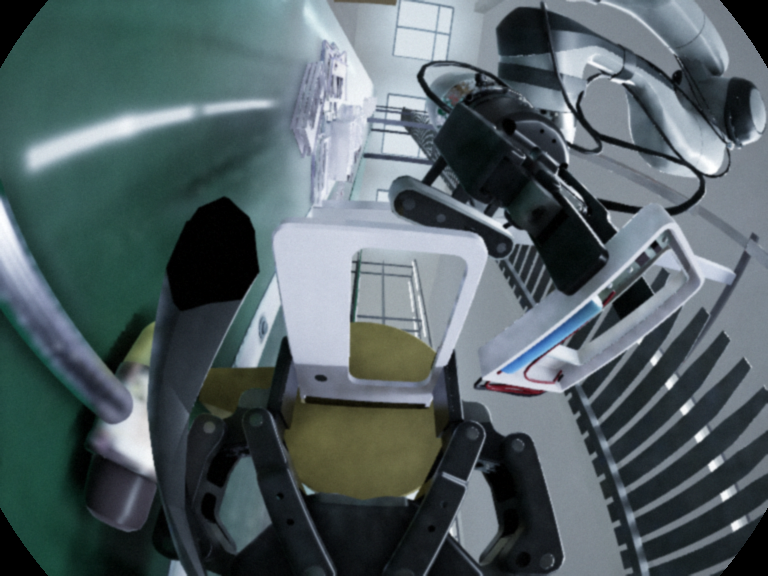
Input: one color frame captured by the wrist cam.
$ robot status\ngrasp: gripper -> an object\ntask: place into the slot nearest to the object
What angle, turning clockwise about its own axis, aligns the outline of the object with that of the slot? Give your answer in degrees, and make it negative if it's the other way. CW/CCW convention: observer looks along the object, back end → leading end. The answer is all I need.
-1
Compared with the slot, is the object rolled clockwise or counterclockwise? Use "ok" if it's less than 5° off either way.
ok
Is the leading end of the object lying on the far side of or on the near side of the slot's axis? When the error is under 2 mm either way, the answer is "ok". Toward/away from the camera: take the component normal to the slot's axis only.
ok
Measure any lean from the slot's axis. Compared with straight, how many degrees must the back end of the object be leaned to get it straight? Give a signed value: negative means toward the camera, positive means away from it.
-6°
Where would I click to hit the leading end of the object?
(365,400)
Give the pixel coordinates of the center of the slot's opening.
(365,401)
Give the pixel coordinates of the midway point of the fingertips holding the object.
(368,342)
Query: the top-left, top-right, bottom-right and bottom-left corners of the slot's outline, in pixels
(302,391), (428,397), (428,408), (300,402)
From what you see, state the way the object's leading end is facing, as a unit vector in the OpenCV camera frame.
[-0.09, 0.77, 0.64]
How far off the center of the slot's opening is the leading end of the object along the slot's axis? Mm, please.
3.1 mm
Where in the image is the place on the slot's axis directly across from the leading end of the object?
(365,399)
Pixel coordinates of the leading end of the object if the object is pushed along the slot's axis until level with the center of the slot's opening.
(365,402)
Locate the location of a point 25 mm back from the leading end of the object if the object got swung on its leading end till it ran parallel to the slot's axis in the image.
(368,378)
